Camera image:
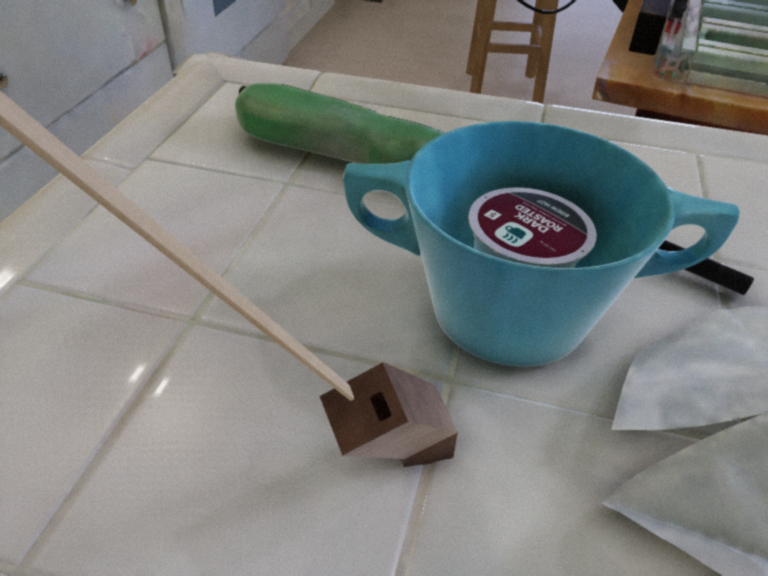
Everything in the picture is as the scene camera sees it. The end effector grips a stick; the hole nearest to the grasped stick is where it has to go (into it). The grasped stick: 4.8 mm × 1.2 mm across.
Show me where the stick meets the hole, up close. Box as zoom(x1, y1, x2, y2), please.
zoom(320, 310, 440, 430)
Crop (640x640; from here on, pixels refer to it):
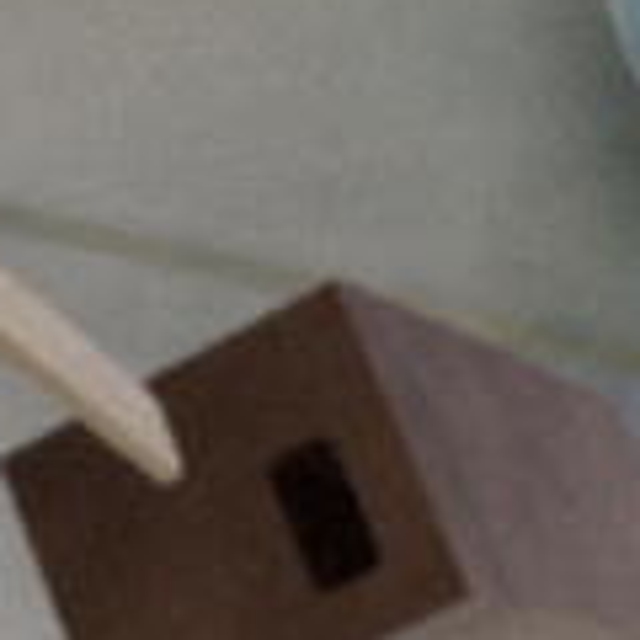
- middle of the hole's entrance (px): (323, 514)
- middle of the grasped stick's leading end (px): (159, 441)
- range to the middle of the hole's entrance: 17.4 cm
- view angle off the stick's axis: 27.3°
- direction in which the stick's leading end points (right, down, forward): [0.31, 0.43, 0.85]
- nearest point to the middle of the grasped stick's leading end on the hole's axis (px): (233, 490)
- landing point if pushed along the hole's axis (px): (253, 467)

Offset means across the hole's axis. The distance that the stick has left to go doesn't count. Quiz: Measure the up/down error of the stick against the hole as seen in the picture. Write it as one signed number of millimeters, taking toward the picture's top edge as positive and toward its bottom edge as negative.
+1 mm

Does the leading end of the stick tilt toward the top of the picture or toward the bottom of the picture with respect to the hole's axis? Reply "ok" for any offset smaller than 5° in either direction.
down

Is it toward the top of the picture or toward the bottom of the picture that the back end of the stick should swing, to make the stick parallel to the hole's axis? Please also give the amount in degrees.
10.4° down

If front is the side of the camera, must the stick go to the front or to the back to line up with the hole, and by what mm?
To the front, 4 mm.

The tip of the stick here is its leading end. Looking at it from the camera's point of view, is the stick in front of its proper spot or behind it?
behind

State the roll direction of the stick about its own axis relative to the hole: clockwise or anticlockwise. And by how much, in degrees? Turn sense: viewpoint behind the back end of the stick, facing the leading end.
1.6° anticlockwise
